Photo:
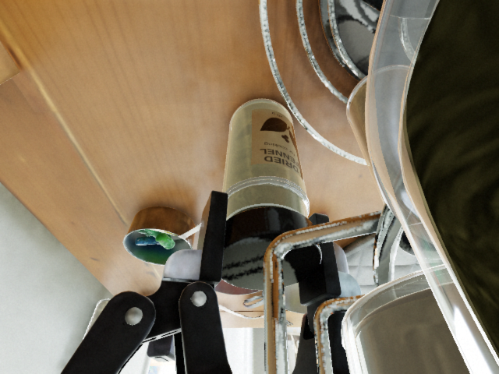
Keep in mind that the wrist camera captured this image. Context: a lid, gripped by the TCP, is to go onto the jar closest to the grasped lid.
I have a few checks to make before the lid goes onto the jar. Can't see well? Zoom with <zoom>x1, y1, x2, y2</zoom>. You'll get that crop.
<zoom>190, 160, 340, 310</zoom>
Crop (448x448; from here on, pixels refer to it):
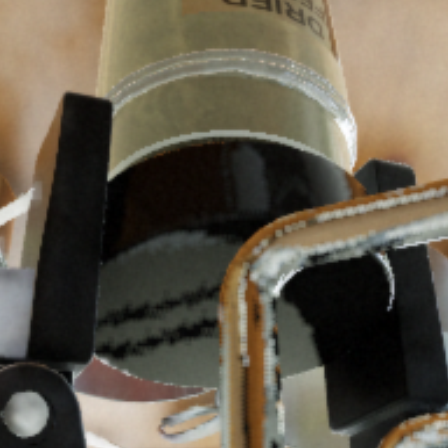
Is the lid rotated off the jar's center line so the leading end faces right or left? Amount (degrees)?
Left, 4 degrees
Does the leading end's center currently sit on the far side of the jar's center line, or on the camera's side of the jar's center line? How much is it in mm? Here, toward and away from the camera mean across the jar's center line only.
Far side, 0.3 mm
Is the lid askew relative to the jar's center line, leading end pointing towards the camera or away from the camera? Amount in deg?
Away, 1 degree
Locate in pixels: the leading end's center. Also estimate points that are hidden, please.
(223, 241)
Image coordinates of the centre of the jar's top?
(224, 217)
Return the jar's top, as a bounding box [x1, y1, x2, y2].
[91, 129, 357, 286]
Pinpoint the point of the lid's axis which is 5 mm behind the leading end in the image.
(227, 270)
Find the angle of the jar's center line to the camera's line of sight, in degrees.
55 degrees
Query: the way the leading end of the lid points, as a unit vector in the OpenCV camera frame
[-0.05, -0.69, 0.73]
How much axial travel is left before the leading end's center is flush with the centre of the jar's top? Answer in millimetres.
4.2 mm
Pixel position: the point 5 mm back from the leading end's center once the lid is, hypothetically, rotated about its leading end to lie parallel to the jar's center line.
(224, 270)
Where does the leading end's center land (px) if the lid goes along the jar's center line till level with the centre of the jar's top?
(222, 218)
